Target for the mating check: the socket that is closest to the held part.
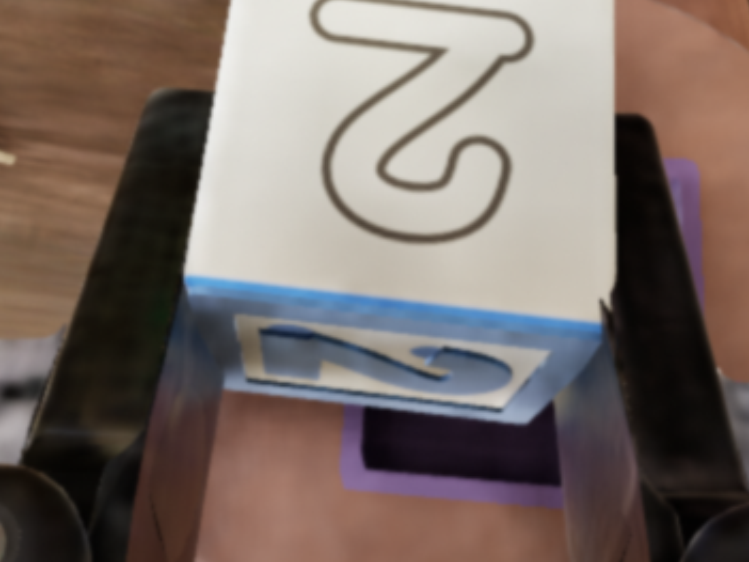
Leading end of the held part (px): [384, 254]
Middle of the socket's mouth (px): [528, 315]
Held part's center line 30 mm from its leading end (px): [415, 111]
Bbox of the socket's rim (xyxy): [359, 152, 691, 497]
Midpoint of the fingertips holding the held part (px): [393, 187]
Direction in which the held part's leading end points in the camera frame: [-0.06, 0.42, 0.91]
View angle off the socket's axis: 16 degrees
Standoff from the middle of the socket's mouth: 2.8 mm
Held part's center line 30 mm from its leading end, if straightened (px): [398, 145]
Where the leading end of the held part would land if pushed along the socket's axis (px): [383, 261]
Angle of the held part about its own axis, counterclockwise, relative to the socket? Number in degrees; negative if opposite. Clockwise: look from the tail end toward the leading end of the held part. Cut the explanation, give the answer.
-1
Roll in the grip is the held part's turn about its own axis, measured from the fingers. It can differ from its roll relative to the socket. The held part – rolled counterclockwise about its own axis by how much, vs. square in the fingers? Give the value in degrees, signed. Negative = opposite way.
-2
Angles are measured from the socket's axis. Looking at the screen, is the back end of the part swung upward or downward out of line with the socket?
upward
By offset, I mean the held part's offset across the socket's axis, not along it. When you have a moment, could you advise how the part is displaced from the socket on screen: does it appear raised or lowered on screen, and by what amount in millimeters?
Raised, 5.5 mm
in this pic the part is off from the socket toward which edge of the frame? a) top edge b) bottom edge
a
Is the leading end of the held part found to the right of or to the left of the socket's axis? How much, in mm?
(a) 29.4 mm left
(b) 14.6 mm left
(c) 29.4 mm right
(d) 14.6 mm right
b
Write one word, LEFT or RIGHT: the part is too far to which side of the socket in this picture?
LEFT
